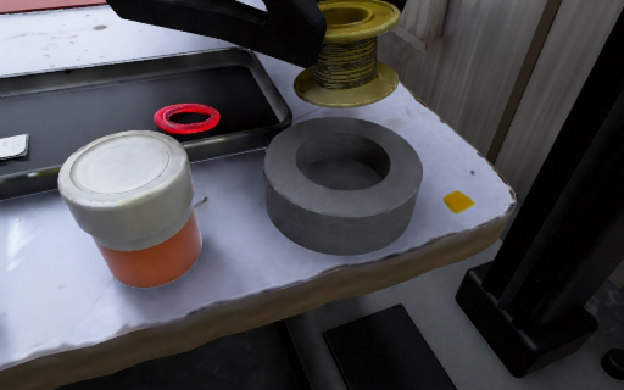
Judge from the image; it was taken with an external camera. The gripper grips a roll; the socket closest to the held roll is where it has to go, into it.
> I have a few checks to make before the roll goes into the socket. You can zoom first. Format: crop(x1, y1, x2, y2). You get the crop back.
crop(160, 0, 440, 280)
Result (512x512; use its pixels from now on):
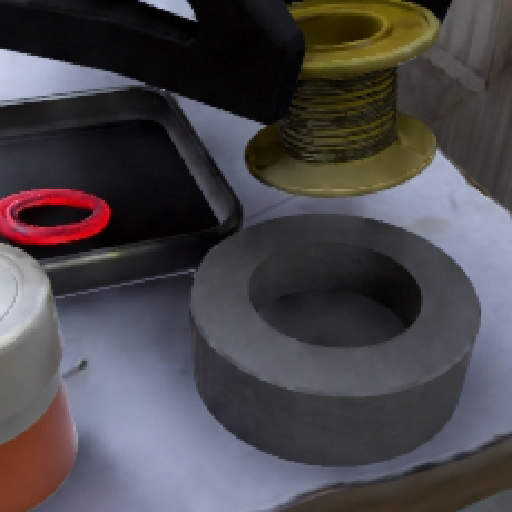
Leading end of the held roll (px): (339, 152)
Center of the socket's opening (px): (334, 290)
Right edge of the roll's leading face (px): (436, 148)
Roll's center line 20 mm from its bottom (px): (333, 28)
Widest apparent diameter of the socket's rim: 175 px
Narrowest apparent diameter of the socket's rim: 105 px
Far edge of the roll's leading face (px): (344, 113)
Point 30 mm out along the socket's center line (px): (350, 144)
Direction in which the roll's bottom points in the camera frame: [0.10, 0.76, 0.64]
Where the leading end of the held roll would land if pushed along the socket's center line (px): (326, 282)

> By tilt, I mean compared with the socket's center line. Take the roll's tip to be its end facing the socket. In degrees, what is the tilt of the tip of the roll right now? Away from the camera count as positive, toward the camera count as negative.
-2°

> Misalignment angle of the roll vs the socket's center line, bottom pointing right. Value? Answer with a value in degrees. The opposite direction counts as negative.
8

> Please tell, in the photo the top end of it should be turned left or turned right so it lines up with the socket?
right

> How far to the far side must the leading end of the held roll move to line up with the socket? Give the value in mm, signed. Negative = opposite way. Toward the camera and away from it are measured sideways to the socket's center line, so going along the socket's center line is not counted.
-2.3

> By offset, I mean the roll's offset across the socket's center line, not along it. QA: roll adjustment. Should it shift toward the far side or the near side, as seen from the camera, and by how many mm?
Near side, 2.3 mm
